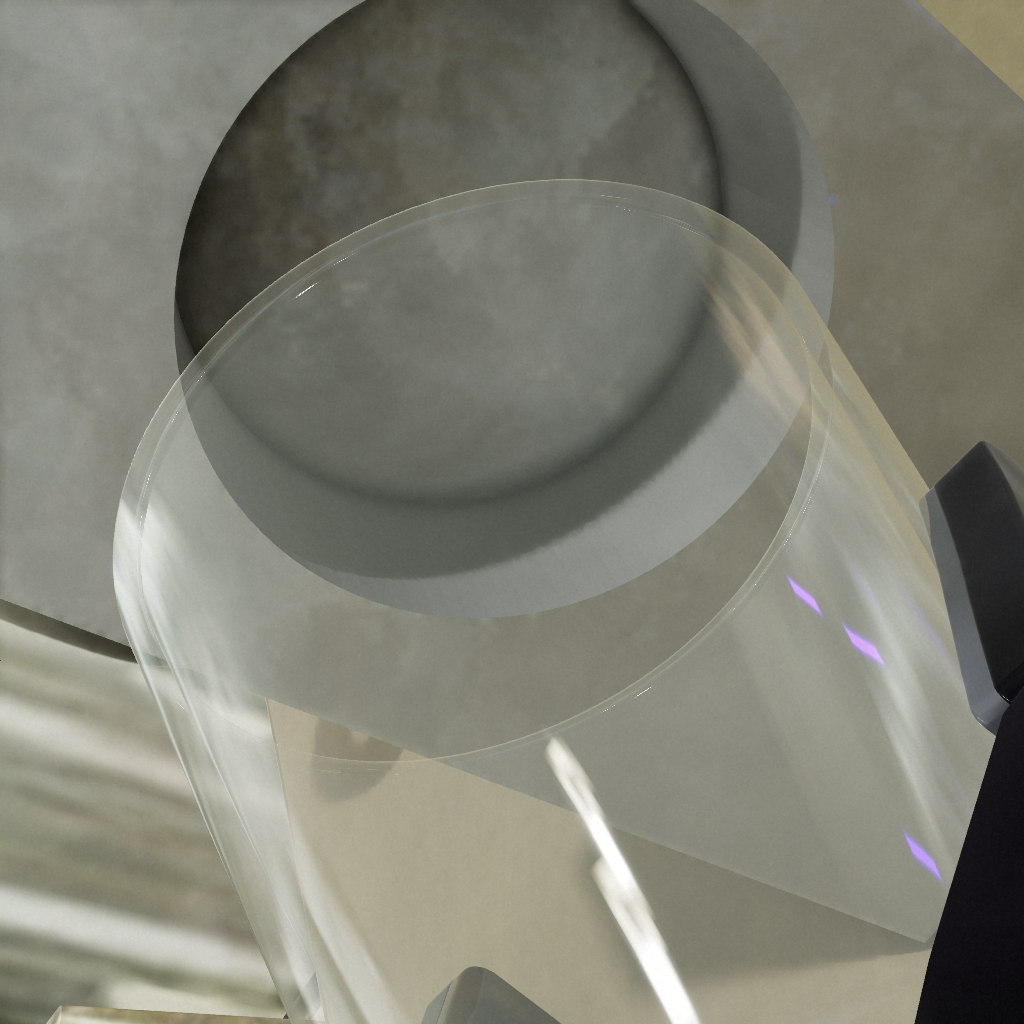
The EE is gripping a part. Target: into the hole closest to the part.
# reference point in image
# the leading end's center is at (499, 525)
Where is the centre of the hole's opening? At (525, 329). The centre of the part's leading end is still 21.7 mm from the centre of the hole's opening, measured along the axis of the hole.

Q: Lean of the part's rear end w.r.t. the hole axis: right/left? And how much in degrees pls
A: 5 deg right
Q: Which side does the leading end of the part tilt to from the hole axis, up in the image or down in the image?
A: Up
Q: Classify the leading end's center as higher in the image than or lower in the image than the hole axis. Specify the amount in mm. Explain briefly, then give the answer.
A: Leading end at (499, 525), hole at (525, 329)
Gap along the axis ≈ 21.7 mm
Pushed straight in, it lands at (452, 440)
Its miss has a component of 103.8 px down in the image
Scale that way ≈ 7.99 px/mm
Offset = 103.8 / 7.99 = 13.0 mm
So: 13.0 mm lower
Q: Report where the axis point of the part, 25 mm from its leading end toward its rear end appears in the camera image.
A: (592, 703)
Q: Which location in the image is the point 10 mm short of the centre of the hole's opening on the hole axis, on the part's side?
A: (551, 359)
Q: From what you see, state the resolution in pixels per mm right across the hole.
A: 8.4
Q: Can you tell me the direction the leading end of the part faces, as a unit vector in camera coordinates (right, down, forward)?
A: [-0.34, -0.62, 0.70]
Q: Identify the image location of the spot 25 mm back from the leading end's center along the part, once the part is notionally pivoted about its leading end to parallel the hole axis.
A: (573, 660)
